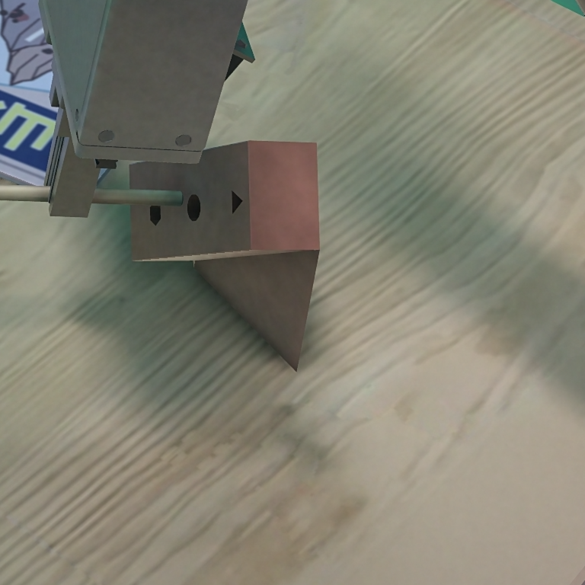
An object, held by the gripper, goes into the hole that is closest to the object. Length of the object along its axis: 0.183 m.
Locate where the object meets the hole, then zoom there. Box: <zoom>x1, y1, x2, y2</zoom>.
<zoom>120, 140, 230, 250</zoom>
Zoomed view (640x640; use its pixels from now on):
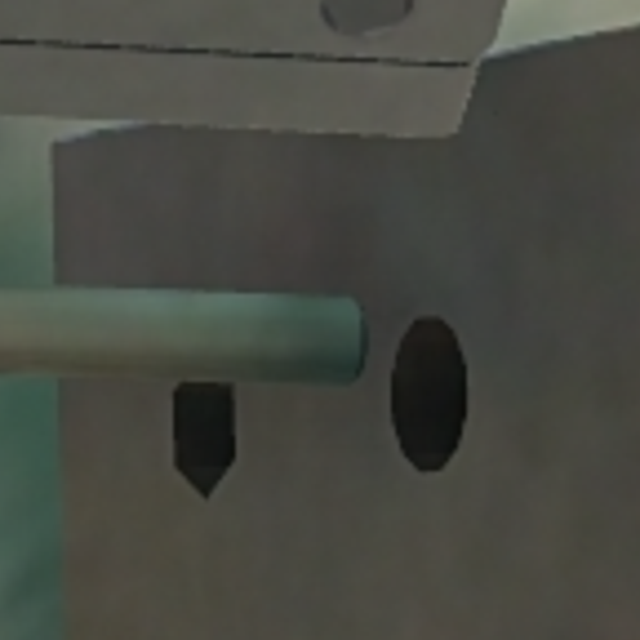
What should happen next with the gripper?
Swing the object's tail end 13° toward the viewer, pivoting on its leading end. Shift the object 3.6 mm toward the bottom of the picture and 3.5 mm toward the viewer. Then push it straight in.
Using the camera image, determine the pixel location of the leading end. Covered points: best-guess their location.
(358, 342)
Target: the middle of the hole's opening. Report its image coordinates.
(429, 394)
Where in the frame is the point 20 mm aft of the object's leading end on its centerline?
(80, 332)
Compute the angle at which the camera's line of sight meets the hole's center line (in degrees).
61°
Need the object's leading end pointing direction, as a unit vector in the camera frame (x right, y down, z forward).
[0.94, 0.02, 0.33]
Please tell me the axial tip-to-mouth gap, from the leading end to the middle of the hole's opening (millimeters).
3.7 mm
